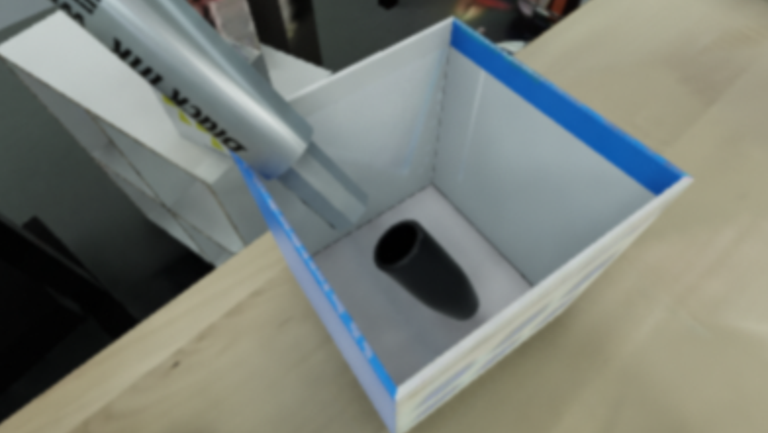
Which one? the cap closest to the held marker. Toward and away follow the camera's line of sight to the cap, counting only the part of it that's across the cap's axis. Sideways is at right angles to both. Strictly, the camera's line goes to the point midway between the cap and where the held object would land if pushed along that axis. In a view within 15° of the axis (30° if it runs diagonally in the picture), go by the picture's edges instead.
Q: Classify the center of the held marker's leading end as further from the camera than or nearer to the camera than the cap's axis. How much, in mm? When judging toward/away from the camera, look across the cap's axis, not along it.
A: Further, 1.3 mm
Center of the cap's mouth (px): [396, 244]
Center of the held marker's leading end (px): [349, 211]
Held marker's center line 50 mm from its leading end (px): [230, 102]
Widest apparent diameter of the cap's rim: 49 px
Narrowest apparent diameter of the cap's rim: 30 px
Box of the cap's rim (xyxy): [377, 223, 417, 265]
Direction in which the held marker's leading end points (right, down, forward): [0.64, 0.56, 0.52]
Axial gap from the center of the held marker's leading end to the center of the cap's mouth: 22.7 mm
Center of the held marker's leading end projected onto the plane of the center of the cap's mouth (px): [389, 248]
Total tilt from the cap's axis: 0 degrees
